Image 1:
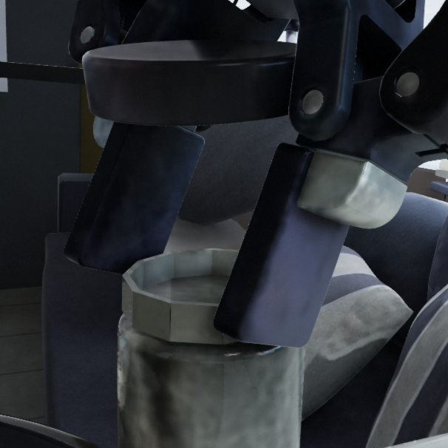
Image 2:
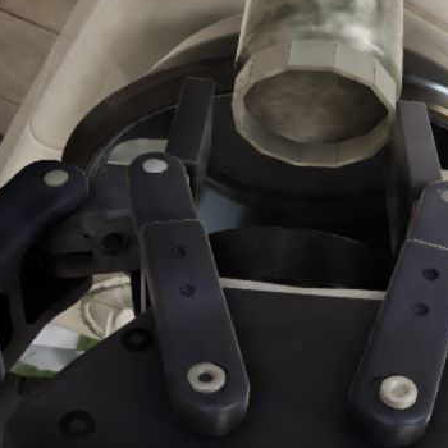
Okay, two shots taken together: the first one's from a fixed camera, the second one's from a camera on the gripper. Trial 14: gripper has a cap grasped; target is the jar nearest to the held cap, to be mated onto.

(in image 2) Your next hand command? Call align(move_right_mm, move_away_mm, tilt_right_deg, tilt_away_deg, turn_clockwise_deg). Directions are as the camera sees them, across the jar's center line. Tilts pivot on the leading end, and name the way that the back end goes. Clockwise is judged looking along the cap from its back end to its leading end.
align(1.6, -2.9, 0, -9, 0)
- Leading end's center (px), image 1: (207, 103)
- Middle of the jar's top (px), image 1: (217, 273)
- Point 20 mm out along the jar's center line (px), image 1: (220, 184)
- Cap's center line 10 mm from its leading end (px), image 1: (203, 53)
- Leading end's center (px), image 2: (291, 266)
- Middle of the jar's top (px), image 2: (313, 120)
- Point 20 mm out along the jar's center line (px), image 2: (306, 192)
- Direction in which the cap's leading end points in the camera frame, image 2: [0.10, -0.89, 0.43]
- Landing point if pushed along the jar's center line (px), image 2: (306, 126)
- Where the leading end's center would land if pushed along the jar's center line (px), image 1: (201, 274)
